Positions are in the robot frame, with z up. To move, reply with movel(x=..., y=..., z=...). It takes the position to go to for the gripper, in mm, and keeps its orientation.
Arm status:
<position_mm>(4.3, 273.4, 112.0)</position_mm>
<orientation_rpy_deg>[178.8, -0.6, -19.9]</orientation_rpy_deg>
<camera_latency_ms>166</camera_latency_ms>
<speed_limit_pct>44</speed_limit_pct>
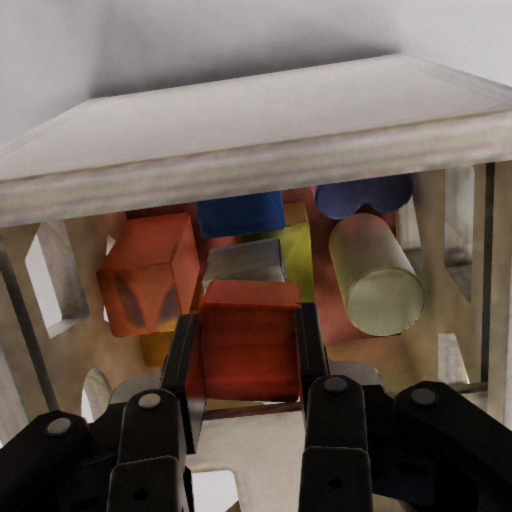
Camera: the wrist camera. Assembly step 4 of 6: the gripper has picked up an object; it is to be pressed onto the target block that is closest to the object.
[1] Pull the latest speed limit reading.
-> 44%

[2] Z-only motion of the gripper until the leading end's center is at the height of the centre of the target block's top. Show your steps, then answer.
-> Now at (4.3, 273.4, 112.0)
Move by (0.0, 0.0, -19.7)
x: 4.3 + 0.0 = 4.3
y: 273.4 + 0.0 = 273.4
z: 112.0 - 19.7 = 92.3
Answer: movel(x=4.3, y=273.4, z=92.3)

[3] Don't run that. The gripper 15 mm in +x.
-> movel(x=19.3, y=273.4, z=112.0)
